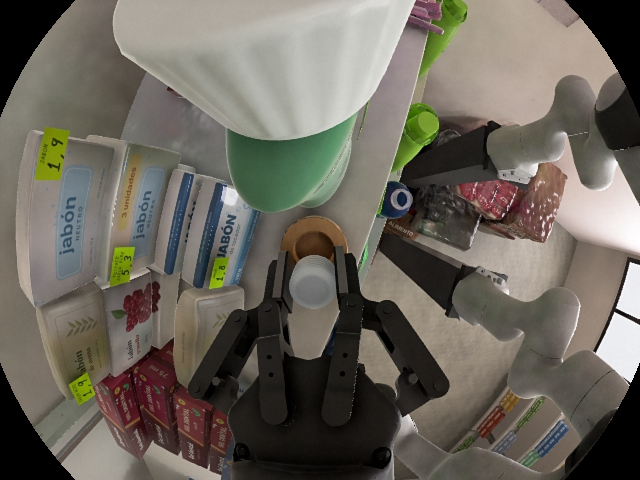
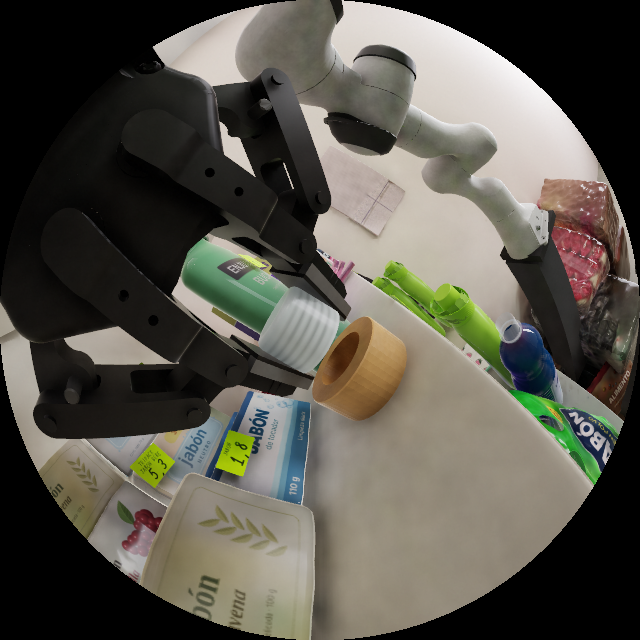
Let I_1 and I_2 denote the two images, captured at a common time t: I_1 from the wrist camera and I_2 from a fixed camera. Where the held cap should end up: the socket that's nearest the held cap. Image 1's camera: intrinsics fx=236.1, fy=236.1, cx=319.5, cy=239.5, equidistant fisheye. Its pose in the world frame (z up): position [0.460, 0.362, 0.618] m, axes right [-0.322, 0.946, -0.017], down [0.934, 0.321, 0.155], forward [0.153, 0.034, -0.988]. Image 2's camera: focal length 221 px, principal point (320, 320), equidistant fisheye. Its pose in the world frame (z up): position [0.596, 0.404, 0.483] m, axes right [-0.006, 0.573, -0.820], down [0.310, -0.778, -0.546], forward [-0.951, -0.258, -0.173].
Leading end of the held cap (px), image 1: (314, 275)
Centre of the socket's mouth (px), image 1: (313, 251)
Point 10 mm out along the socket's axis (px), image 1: (313, 254)
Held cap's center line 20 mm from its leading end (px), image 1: (312, 288)
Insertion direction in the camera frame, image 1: [0.02, -0.16, 0.99]
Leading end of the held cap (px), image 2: (318, 341)
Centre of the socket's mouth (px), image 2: (339, 357)
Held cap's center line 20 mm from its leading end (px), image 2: (278, 318)
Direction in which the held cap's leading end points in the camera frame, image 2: [0.82, 0.50, 0.28]
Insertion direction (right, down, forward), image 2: [0.82, 0.55, 0.17]
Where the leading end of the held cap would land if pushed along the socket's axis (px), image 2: (349, 361)
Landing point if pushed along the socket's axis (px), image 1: (315, 268)
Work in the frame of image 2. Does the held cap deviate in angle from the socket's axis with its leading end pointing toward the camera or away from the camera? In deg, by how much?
Away, 6 deg
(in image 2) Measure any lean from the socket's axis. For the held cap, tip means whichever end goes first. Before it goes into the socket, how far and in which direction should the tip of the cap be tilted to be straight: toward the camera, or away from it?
6° toward the camera
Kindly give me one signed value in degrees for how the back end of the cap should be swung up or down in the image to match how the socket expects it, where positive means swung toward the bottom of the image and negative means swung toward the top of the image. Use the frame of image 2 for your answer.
-3°
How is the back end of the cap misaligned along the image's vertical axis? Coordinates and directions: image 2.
Tilted down
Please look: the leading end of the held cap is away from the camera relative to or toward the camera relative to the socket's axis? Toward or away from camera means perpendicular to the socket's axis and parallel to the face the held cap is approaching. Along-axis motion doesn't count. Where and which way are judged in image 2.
Toward
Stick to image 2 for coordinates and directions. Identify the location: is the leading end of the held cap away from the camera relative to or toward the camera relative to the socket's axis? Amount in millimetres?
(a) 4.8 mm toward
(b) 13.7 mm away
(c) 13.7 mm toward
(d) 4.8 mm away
c
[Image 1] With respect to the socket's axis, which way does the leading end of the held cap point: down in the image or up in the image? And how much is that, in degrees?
Up, 6 deg
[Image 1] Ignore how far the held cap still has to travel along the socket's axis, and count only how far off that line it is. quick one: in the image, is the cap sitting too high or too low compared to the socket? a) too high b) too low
b
